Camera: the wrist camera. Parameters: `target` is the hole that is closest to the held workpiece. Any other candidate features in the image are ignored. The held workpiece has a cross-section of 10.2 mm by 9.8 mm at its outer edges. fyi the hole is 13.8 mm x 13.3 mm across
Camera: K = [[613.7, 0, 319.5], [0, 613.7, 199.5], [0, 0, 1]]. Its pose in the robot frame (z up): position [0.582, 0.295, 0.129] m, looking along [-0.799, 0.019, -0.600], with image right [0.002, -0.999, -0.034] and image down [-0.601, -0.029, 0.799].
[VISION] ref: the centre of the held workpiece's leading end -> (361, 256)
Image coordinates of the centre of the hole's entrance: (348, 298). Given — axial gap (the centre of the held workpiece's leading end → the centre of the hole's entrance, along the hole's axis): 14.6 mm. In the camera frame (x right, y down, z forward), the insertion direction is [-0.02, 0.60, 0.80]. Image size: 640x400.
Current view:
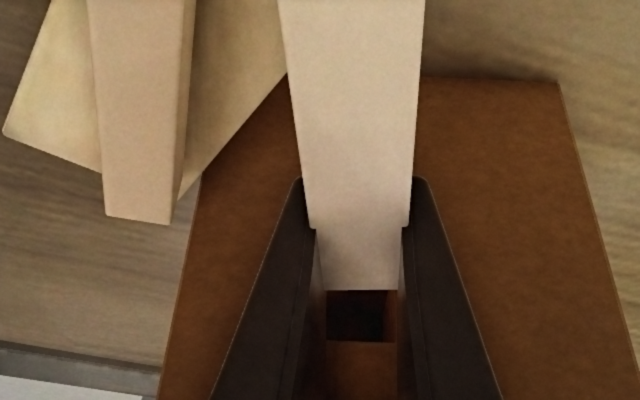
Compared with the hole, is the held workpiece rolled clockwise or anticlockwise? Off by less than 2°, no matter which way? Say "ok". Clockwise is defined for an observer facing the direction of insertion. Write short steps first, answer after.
Across its leading end, its midline runs from (320, 257) to (402, 256)
Matched to the hole, that would run from (320, 256) to (402, 256)
So it's rolled about 1° anticlockwise
So: ok
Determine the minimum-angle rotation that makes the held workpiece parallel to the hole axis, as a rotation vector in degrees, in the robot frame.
[0, -1, -5]
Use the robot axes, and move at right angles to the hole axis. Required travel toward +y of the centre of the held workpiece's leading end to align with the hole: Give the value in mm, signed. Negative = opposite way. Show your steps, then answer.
Move to the right ≈ -1.0 mm, along [-0.02, -0.99, 0.11]
Move away from the viewer ≈ 1.7 mm, along [0.00, -0.11, -0.99]
y: -1.0 × -0.99 + 1.7 × -0.11 = 0.8 mm
So: +0.8
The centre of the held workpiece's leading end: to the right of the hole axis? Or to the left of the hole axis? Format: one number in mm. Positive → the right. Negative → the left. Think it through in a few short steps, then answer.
Leading end at (361, 256), hole at (348, 298)
Gap along the axis ≈ 14.6 mm
Pushed straight in, it lands at (353, 310)
Its miss has a component of 6.9 px to the right
Scale that way ≈ 6.95 px/mm
Offset = 6.9 / 6.95 = 1.0 mm
So: +1.0
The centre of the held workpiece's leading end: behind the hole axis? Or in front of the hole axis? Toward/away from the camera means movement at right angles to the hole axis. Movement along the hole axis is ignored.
In front
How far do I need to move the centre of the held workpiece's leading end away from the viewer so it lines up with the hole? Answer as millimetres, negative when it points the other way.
+1.7
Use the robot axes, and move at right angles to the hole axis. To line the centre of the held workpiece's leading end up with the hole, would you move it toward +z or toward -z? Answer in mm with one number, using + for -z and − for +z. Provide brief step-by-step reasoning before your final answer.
Move to the right ≈ -1.0 mm, along [-0.02, -0.99, 0.11]
Move away from the viewer ≈ 1.7 mm, along [0.00, -0.11, -0.99]
z: -1.0 × 0.11 + 1.7 × -0.99 = -1.8 mm
So: +1.8
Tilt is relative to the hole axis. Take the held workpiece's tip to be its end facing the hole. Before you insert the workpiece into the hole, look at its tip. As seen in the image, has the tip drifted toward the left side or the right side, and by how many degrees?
The right side, 5 degrees
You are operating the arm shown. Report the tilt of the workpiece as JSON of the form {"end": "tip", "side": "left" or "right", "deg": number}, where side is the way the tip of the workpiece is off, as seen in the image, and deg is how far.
{"end": "tip", "side": "right", "deg": 5}
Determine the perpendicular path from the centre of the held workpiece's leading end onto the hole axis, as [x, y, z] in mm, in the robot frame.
[0.0, 0.8, -1.8]
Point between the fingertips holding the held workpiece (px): (365, 211)
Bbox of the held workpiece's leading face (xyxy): [318, 224, 404, 291]
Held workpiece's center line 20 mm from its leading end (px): (357, 147)
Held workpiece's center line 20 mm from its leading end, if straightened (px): (375, 149)
